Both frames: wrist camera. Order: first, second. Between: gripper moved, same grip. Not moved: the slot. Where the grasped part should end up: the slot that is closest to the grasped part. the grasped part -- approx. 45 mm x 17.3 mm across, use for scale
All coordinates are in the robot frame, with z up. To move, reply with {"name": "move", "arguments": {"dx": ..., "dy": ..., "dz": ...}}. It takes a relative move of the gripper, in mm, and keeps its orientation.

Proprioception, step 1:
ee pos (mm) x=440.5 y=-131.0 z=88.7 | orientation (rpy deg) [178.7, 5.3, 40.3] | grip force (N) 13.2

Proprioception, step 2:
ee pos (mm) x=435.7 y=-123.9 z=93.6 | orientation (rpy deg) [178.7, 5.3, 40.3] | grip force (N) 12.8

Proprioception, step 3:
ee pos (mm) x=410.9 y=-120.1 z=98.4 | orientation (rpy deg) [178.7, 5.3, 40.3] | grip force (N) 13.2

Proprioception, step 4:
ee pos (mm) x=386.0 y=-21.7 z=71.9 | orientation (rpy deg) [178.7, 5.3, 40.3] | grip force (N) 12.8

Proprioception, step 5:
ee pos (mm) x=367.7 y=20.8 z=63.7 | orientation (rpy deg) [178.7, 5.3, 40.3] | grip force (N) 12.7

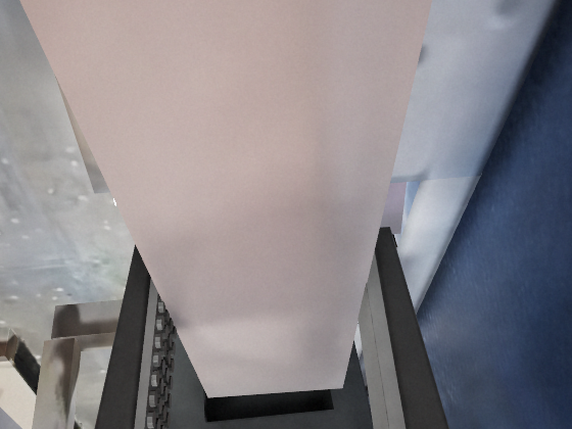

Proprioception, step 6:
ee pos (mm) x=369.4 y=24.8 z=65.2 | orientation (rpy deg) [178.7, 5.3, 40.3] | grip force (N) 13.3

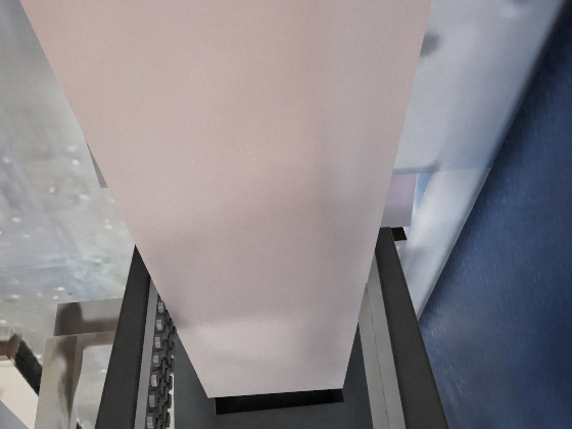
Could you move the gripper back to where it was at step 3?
{"name": "move", "arguments": {"dx": 41.5, "dy": -144.9, "dz": 33.2}}
